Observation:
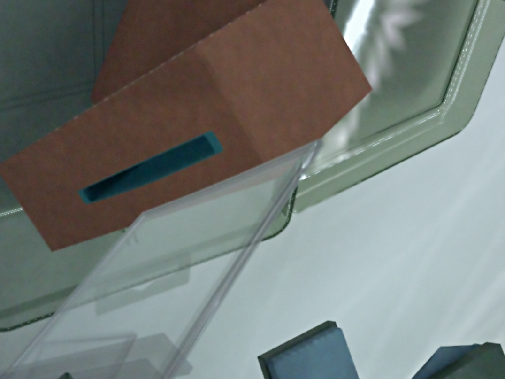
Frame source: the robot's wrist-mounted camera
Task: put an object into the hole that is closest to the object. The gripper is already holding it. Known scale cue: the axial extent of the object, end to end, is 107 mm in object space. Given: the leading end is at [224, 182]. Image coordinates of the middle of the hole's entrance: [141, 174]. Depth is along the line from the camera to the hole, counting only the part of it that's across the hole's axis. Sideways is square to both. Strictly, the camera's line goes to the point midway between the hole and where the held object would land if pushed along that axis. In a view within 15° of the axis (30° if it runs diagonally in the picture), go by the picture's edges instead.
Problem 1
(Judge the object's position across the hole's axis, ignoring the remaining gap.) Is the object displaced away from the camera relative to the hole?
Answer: No

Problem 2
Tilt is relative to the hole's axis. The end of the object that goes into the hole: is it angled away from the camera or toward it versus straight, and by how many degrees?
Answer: Away from the camera, 5°

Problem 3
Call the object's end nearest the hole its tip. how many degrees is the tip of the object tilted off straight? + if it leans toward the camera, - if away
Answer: -5°

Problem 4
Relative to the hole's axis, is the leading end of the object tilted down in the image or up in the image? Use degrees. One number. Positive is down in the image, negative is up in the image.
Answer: -9

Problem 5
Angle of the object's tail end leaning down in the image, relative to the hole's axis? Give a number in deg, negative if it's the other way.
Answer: 9

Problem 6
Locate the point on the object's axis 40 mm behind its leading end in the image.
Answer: [118, 327]

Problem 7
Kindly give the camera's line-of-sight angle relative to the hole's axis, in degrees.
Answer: 54 degrees

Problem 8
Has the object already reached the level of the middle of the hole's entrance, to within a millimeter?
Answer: no

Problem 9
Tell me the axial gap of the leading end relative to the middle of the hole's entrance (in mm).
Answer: 8.1 mm

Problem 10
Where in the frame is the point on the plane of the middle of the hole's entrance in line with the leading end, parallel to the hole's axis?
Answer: [246, 162]

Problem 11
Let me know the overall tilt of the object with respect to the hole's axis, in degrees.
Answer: 10 degrees
